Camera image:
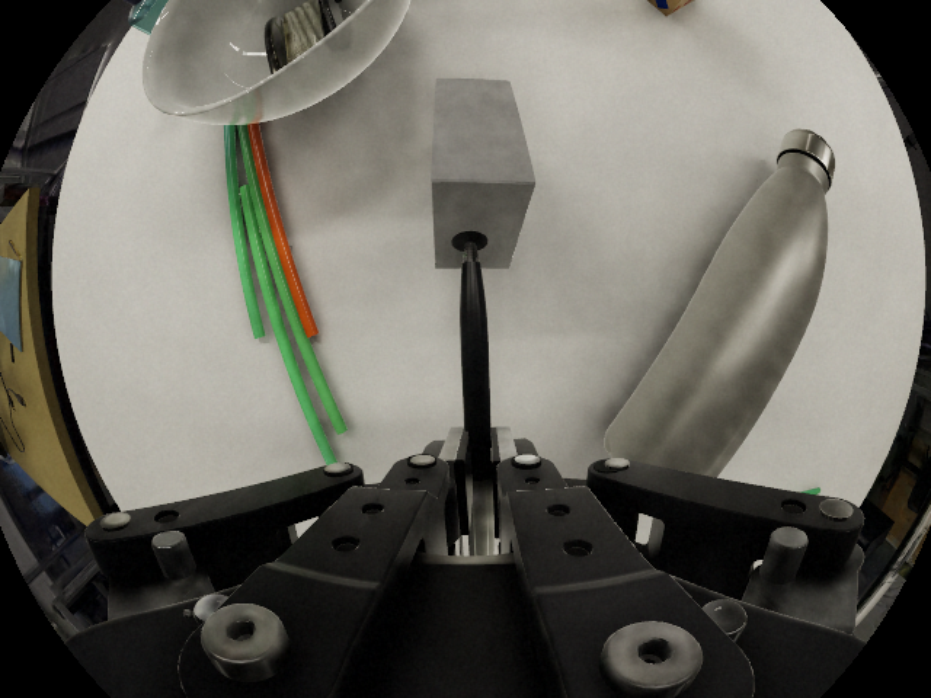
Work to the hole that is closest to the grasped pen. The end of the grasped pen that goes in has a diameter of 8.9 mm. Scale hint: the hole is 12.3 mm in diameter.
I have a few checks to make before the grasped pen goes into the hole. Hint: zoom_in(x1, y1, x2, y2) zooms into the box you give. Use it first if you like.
zoom_in(390, 180, 540, 330)
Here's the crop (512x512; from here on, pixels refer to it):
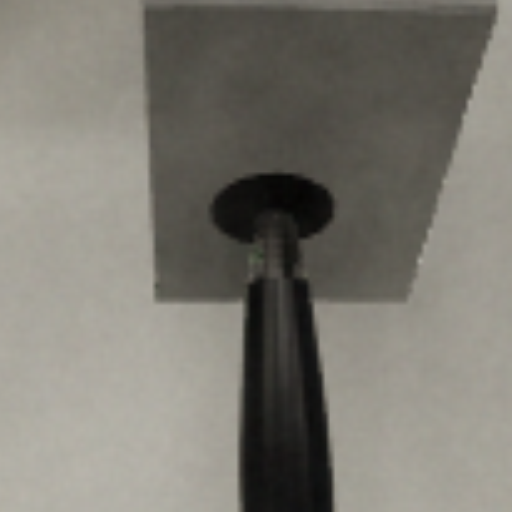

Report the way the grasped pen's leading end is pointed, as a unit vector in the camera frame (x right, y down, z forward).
[-0.04, -1.00, -0.06]

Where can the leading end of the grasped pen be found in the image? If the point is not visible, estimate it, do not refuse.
(274, 213)

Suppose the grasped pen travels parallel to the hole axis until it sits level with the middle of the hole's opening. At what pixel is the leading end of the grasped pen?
(273, 186)

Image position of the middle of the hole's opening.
(272, 210)

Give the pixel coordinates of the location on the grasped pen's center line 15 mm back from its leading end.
(281, 370)

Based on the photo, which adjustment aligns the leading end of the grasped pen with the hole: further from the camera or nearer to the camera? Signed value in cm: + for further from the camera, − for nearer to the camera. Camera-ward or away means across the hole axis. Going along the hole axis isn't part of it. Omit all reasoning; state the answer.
0.40

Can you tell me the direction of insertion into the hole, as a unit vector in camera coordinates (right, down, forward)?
[-0.03, -0.95, 0.31]

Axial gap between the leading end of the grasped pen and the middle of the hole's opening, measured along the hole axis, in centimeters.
0.32 cm

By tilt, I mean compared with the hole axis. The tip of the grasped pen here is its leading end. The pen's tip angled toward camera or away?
toward

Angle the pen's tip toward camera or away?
away

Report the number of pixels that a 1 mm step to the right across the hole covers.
10.2

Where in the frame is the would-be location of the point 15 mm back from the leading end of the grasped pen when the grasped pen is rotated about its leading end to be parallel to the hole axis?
(281, 351)
